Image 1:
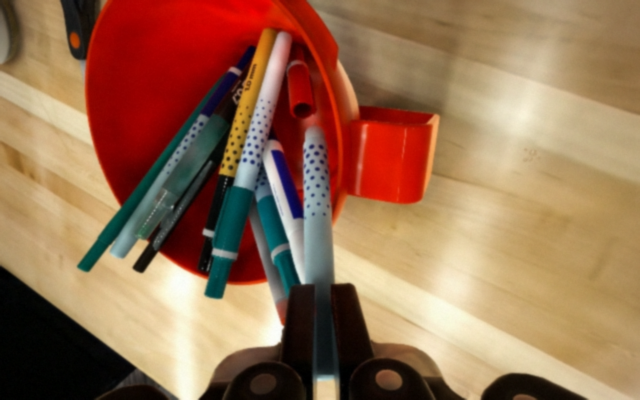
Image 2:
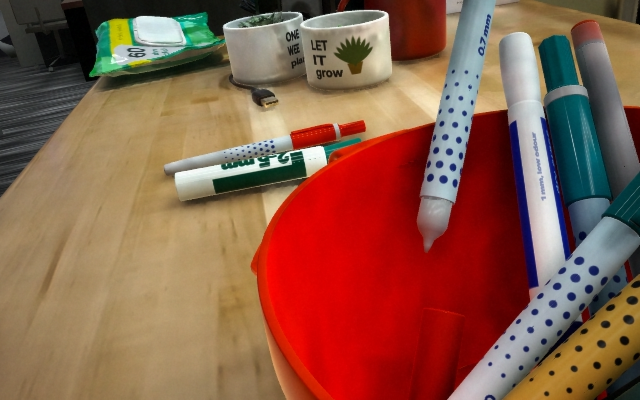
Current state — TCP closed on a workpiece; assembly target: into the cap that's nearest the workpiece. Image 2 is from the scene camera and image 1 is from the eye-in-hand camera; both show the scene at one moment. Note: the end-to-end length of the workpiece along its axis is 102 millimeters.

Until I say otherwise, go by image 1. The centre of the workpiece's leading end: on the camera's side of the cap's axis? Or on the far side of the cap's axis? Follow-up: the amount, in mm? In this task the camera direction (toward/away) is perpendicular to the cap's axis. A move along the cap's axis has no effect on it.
6 mm to the camera's side
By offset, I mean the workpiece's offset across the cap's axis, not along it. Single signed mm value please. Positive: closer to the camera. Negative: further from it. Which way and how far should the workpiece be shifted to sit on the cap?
-6
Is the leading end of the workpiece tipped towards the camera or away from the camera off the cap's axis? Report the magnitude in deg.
1° away
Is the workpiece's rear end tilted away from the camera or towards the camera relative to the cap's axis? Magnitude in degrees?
1° towards
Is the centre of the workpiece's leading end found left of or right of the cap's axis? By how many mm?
5 mm right
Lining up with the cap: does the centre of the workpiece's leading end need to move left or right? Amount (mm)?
5 mm left
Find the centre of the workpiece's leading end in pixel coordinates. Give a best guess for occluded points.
(314, 121)
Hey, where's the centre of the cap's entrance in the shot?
(302, 110)
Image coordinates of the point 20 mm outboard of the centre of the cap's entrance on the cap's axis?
(306, 139)
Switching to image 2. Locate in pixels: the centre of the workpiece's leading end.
(425, 252)
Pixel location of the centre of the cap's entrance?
(443, 312)
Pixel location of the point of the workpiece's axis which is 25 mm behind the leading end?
(444, 167)
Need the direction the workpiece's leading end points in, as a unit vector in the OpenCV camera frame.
[-0.24, 0.96, -0.16]
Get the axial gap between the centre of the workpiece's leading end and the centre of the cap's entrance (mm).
15
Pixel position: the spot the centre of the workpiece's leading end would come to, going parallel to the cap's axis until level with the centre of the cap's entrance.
(416, 306)
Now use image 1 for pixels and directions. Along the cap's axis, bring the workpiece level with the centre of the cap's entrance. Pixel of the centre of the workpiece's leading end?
(311, 99)
